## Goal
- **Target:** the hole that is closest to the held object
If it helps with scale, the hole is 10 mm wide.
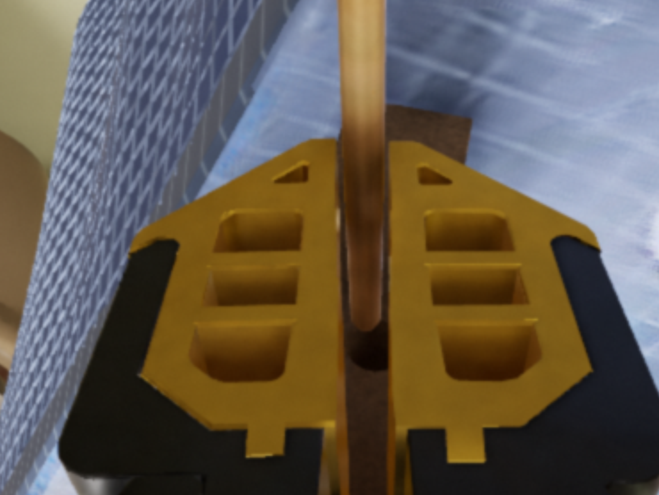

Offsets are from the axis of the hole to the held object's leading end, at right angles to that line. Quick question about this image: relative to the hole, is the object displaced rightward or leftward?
It's displaced leftward.
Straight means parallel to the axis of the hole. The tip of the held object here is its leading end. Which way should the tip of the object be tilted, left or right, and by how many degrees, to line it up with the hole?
Left, 5 degrees
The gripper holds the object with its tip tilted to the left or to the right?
The tip is tilted to the right.
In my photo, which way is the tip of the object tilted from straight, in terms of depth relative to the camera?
Toward the camera
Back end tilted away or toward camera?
away
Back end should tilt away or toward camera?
toward
